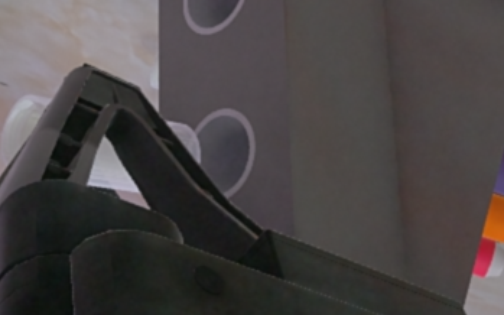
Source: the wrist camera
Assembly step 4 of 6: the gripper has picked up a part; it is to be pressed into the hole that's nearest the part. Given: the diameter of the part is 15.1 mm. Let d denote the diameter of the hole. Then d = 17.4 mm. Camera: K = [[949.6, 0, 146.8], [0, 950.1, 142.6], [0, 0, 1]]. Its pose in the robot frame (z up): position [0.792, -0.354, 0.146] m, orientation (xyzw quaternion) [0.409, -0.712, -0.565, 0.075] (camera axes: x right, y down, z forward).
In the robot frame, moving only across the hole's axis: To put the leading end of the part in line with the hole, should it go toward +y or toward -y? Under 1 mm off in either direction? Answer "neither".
+y
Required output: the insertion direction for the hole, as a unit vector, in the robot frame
[-0.95, 0.00, -0.31]
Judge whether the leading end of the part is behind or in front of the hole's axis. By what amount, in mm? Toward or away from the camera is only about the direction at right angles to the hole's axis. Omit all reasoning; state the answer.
2 mm in front
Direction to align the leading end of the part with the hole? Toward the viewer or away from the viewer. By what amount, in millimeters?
2 mm away
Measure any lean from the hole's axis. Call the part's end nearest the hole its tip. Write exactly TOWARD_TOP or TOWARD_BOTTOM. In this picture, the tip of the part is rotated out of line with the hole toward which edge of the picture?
TOWARD_TOP
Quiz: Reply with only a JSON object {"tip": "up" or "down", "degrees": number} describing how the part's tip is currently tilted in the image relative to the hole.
{"tip": "up", "degrees": 5}
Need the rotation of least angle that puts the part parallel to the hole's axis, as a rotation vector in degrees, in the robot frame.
[1, 4, -3]
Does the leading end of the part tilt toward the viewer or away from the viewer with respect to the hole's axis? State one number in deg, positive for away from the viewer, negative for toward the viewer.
-2
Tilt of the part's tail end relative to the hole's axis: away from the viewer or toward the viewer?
Away
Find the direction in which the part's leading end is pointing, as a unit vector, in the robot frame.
[-0.93, -0.06, -0.38]
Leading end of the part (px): (175, 160)
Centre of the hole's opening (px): (218, 154)
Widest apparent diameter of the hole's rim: 81 px
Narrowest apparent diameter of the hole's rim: 57 px
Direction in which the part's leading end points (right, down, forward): [0.78, 0.13, 0.62]
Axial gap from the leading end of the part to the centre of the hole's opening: 14 mm
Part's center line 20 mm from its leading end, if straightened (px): (100, 139)
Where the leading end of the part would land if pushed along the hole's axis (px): (222, 173)
